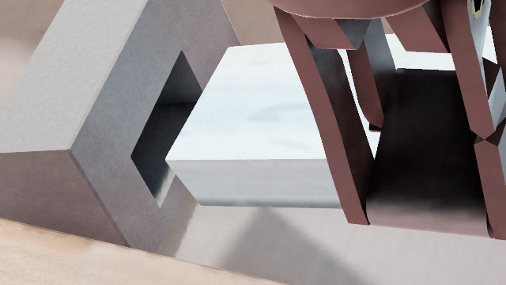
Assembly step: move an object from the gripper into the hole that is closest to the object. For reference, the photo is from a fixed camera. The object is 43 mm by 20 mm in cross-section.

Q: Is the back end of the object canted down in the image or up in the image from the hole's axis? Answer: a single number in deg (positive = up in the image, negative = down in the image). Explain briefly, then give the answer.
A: Leading end at (214, 125)
30 mm back along its center line: (299, 122)
If it were straight, that would be at (311, 119)
The difference has a component of 2.3 px down in the image
At about 3.7 px/mm, that's 2.3 / 3.7 = 0.6 mm
Its back end leans asin(0.6 / 30) = 1° that way, so its leading end points up in the image
Answer: -1
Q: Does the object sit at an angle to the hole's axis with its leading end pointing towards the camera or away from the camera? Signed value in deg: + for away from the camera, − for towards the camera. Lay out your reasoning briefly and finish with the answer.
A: If it were straight, the object would be seen about 62° from end-on
It's seen about 50° from end-on
Its back end leans 62 - 50 = 12° towards the camera, so its leading end points away from the camera
Answer: +12
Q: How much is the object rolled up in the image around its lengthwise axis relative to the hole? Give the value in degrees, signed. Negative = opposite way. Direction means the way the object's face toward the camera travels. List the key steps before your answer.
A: Across its leading end, its midline runs from (182, 183) to (244, 70)
Matched to the hole, that would run from (179, 180) to (246, 73)
So it's rolled about 3° down in the image
Answer: -3
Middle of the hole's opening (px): (171, 127)
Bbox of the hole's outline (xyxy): [130, 49, 207, 208]
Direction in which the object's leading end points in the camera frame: [-0.79, 0.01, 0.62]
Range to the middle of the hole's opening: 36.5 cm
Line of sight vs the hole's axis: 60 degrees
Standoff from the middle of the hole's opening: 14.4 mm
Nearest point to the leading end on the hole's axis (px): (215, 124)
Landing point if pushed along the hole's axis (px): (170, 127)
